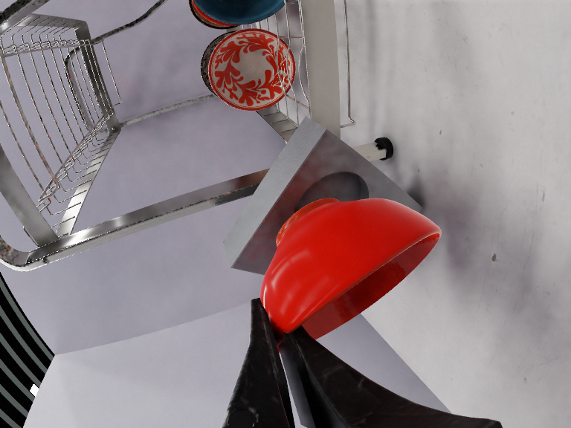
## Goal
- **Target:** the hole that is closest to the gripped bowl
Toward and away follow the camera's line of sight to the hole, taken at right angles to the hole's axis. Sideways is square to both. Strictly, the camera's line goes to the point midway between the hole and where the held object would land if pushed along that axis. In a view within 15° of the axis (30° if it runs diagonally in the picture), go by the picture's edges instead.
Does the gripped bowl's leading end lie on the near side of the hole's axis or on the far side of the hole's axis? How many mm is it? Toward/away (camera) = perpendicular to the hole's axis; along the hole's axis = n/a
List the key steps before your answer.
Leading end at (309, 226), hole at (332, 210)
Gap along the axis ≈ 11.8 mm
Pushed straight in, it lands at (302, 215)
Its miss has a component of 15.4 px to the near side
Scale that way ≈ 1.02 px/mm
Offset = 15.4 / 1.02 = 15.1 mm
Answer: 15.1 mm to the near side
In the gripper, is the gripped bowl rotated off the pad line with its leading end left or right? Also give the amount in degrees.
16° left
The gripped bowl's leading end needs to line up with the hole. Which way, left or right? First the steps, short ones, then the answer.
Leading end at (309, 226), hole at (332, 210)
Gap along the axis ≈ 11.8 mm
Pushed straight in, it lands at (302, 215)
Its miss has a component of 26.9 px left
Scale that way ≈ 1.46 px/mm
Offset = 26.9 / 1.46 = 18.4 mm
Answer: Right
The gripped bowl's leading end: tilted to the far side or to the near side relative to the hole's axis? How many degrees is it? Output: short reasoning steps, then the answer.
If it were straight, the gripped bowl would be seen about 47° from end-on
It's seen about 63° from end-on
Its back end leans 63 - 47 = 16° to the far side, so its leading end points to the near side
Answer: 16° to the near side
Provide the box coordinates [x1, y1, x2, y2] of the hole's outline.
[292, 171, 368, 244]
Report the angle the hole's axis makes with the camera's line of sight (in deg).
47
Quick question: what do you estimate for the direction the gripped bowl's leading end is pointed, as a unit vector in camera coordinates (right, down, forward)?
[-0.48, -0.70, 0.53]
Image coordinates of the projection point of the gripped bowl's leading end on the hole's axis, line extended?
(341, 220)
